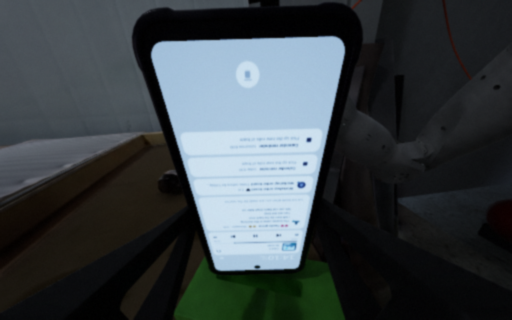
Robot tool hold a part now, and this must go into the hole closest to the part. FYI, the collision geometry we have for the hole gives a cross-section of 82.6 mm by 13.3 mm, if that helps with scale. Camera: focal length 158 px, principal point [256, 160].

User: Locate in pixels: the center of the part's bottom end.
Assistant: [257, 268]

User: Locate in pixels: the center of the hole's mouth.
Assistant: [257, 279]

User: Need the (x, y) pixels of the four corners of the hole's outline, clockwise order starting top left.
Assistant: [220, 265], [302, 281], [303, 298], [215, 278]

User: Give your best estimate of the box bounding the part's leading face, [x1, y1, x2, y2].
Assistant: [218, 260, 296, 276]

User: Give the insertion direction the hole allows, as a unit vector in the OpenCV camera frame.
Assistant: [0.05, 0.92, 0.38]

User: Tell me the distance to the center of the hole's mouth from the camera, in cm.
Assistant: 18.9 cm

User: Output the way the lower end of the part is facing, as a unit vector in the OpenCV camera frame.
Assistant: [0.03, 0.86, 0.51]

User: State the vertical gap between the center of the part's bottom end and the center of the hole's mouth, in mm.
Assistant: 18.8

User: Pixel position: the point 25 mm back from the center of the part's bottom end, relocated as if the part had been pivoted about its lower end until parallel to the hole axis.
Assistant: [256, 248]

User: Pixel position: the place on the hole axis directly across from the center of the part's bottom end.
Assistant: [257, 266]

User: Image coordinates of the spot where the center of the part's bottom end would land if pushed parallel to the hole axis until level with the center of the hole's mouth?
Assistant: [258, 281]

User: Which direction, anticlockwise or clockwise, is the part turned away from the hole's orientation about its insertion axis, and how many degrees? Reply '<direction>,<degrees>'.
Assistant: anticlockwise,13

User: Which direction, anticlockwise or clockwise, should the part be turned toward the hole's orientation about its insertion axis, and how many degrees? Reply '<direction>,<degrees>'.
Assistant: clockwise,13

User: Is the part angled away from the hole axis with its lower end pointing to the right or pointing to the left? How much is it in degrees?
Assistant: 1 degree left

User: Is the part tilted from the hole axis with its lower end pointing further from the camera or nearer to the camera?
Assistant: further

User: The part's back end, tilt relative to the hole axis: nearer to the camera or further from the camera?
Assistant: nearer
